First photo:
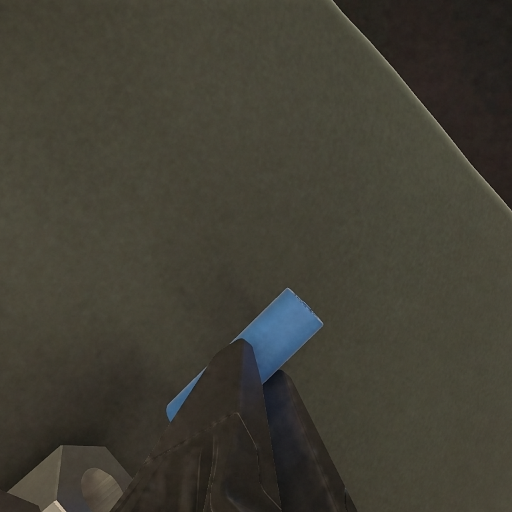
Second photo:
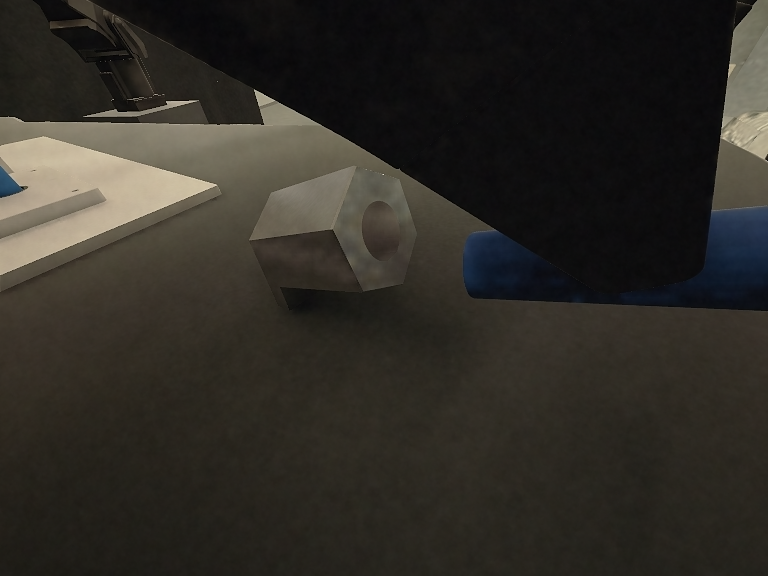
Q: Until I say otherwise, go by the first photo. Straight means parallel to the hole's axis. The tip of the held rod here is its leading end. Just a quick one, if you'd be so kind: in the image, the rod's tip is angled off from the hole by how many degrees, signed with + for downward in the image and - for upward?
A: +4°

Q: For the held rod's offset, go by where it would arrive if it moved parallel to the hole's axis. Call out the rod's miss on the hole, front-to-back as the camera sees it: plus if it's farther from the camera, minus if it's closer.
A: +9.6 mm

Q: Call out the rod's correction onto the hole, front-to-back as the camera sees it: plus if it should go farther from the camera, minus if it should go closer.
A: -9.6 mm
